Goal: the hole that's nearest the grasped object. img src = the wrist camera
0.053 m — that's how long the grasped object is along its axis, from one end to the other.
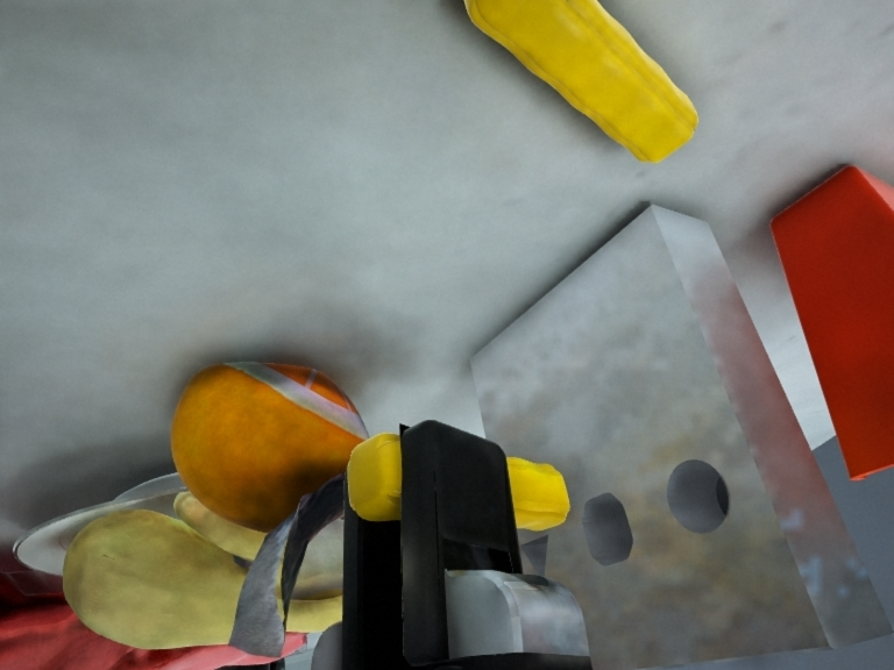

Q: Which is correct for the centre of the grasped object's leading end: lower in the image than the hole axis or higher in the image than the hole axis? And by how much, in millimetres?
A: higher, 7.4 mm

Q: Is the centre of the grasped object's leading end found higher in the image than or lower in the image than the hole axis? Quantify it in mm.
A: higher, 7.4 mm

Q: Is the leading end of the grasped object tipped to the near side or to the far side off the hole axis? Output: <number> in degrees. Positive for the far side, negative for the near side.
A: +15

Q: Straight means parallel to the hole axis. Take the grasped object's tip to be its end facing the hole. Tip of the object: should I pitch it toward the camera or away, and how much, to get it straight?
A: Toward, 15°

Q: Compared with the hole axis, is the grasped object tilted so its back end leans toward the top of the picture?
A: yes

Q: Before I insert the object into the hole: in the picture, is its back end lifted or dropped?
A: Lifted
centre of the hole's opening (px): (606, 528)
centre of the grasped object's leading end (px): (548, 498)
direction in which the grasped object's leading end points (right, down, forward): [0.69, 0.26, 0.68]
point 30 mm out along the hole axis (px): (504, 535)
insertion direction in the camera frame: [0.85, 0.12, 0.51]
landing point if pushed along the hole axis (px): (604, 496)
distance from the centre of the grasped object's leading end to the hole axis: 7.4 mm
